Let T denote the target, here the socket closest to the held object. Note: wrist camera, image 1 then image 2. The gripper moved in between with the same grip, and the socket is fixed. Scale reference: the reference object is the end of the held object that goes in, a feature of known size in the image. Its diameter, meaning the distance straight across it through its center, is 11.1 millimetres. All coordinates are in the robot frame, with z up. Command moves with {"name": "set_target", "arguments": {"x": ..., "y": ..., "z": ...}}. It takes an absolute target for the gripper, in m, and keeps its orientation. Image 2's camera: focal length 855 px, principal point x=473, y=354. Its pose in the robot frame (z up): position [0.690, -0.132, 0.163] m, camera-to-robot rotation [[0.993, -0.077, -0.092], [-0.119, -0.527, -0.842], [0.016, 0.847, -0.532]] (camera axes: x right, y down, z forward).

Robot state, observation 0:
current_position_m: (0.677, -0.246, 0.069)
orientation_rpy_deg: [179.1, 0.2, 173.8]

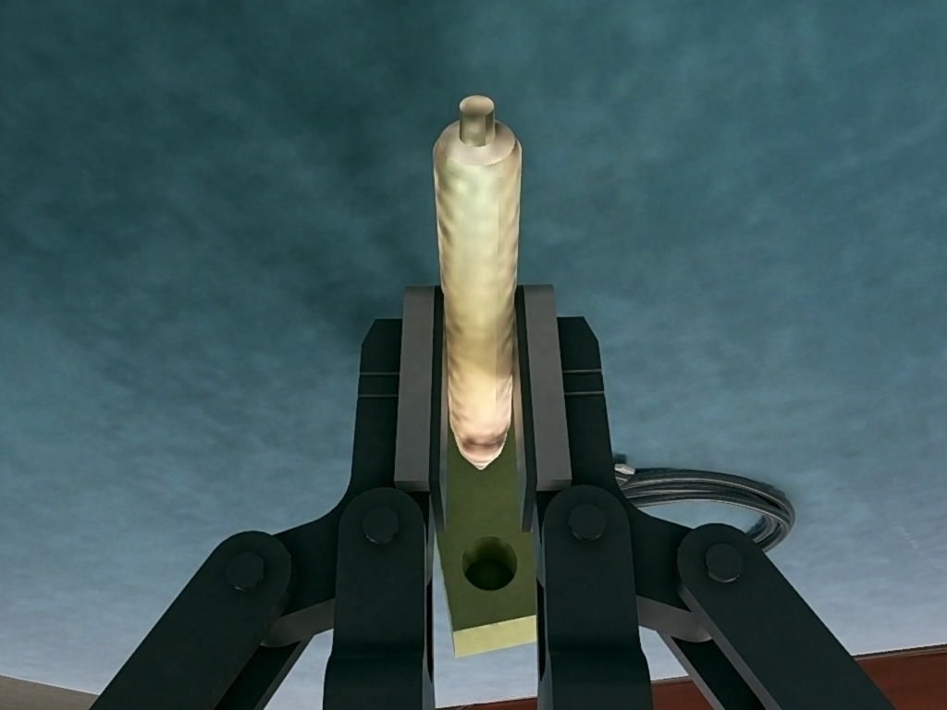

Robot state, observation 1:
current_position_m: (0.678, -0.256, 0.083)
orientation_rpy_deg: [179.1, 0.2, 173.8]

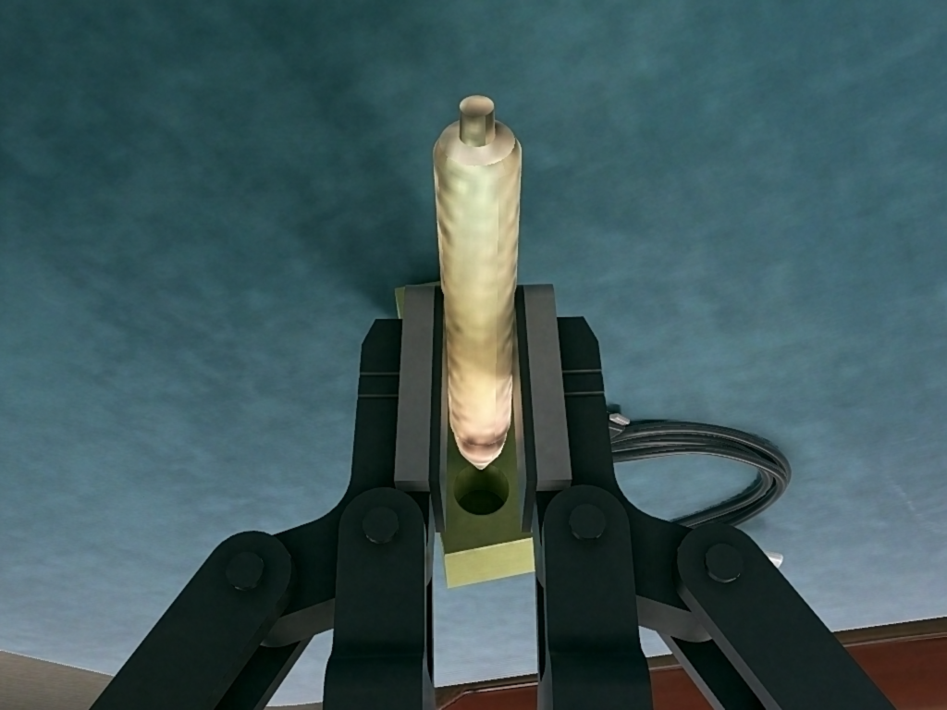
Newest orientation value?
[179.1, 0.2, 173.8]
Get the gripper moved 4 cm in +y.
{"name": "set_target", "arguments": {"x": 0.678, "y": -0.216, "z": 0.083}}
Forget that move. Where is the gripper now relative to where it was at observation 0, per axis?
(0.001, -0.010, 0.014)
